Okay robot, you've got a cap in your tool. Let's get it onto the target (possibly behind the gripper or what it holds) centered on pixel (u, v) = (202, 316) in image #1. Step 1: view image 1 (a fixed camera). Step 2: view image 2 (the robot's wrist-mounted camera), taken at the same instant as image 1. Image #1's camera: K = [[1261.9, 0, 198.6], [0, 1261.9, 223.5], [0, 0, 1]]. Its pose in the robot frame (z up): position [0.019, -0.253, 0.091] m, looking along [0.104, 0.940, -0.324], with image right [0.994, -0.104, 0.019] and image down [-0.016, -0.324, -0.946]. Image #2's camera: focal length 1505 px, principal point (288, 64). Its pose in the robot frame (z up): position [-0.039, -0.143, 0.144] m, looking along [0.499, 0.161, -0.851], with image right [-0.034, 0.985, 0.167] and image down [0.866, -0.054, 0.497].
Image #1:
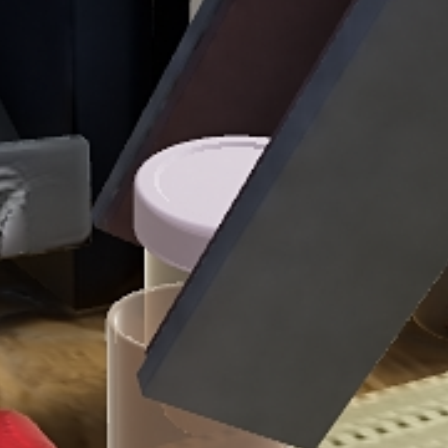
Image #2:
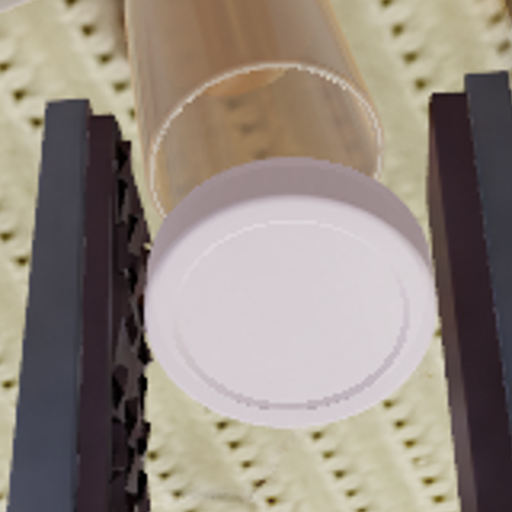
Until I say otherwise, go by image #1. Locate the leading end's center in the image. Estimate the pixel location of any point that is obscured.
(241, 226)
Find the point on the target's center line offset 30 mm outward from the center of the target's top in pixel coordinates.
(208, 48)
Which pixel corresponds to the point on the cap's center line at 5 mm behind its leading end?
(243, 185)
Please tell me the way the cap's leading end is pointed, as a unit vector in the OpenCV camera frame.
[-0.01, 0.88, 0.48]
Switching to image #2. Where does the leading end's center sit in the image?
(289, 276)
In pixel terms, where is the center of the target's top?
(267, 165)
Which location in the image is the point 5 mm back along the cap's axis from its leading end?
(289, 314)
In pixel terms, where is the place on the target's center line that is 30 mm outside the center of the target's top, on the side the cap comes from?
(333, 402)
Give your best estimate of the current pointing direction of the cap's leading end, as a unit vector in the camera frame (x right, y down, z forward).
[0.00, -0.48, 0.88]
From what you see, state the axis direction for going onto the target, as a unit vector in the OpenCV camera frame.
[-0.17, -0.50, 0.85]
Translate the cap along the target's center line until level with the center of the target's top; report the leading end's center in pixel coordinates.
(269, 203)
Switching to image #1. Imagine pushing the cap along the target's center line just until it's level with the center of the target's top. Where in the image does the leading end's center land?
(239, 314)
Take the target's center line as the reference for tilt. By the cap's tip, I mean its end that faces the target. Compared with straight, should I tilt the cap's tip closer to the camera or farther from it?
Closer to the camera.
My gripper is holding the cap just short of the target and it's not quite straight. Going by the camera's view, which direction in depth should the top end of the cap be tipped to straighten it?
Away from the camera
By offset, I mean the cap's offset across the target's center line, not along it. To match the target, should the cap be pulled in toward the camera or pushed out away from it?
Pulled in
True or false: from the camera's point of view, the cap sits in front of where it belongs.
False
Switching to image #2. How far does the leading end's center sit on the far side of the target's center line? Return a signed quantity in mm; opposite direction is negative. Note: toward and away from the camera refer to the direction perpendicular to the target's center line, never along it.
4
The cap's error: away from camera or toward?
Away from the camera.
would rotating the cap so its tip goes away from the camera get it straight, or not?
no
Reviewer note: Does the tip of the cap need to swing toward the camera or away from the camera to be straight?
The tip needs to swing 4° toward the camera.
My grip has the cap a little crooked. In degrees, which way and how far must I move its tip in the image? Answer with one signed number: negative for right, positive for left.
9°
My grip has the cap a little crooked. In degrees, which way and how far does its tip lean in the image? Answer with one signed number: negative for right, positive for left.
-9°
